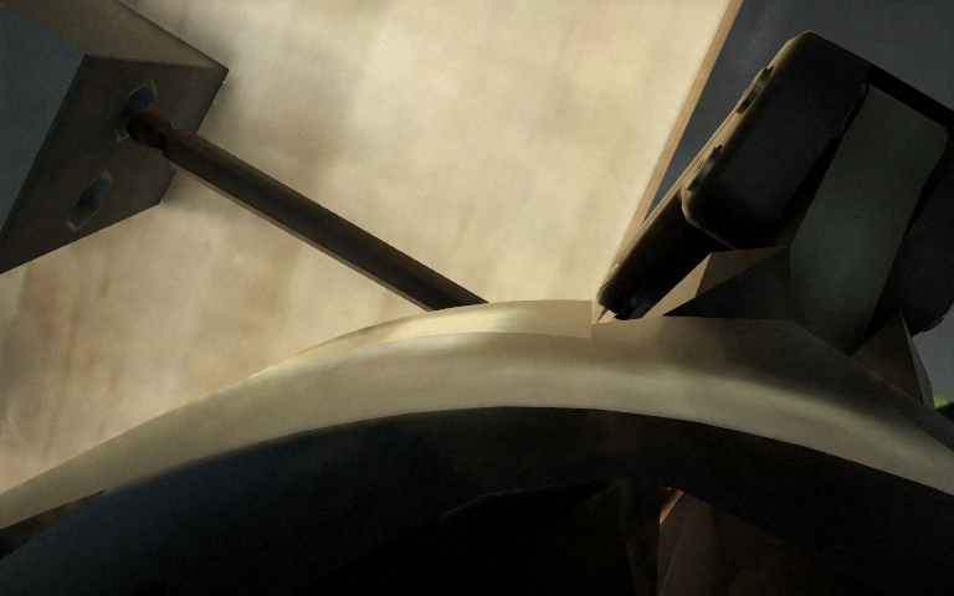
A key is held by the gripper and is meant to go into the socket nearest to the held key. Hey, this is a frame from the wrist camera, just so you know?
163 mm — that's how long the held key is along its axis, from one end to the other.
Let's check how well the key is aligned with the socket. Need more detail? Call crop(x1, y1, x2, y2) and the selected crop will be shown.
crop(0, 10, 250, 260)
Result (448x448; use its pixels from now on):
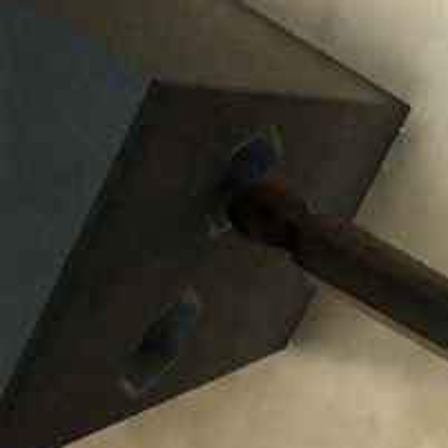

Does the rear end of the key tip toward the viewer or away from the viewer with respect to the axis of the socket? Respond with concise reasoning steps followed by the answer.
If it were straight, the key would be seen about 74° from end-on
It's seen about 70° from end-on
Its rear end leans 74 - 70 = 4° toward the viewer, so its leading end points away from the viewer
Answer: Toward

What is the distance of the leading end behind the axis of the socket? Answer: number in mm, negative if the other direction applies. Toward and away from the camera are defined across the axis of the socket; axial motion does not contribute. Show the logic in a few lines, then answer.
Leading end at [241, 202], socket at [243, 180]
Gap along the axis ≈ 2.0 mm
Pushed straight in, it lands at [225, 193]
Its miss has a component of 8.7 px toward the viewer
Scale that way ≈ 2.66 px/mm
Offset = 8.7 / 2.66 = 3.3 mm
Answer: -3.3

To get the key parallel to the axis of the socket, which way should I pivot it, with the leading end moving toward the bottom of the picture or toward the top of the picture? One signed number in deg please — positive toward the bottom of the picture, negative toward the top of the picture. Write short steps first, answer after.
Leading end at [241, 202]
20 mm back along its center line: [392, 289]
If it were straight, that would be at [394, 290]
The difference has a component of 0.1 px toward the bottom of the picture
At about 8.15 px/mm, that's 0.1 / 8.15 = 0.0 mm
Its rear end leans asin(0.0 / 20) = 0° that way
Answer: 0

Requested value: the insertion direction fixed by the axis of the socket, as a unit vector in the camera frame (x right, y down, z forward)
[-0.84, -0.49, -0.21]

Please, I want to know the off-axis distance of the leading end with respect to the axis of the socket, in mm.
4.1
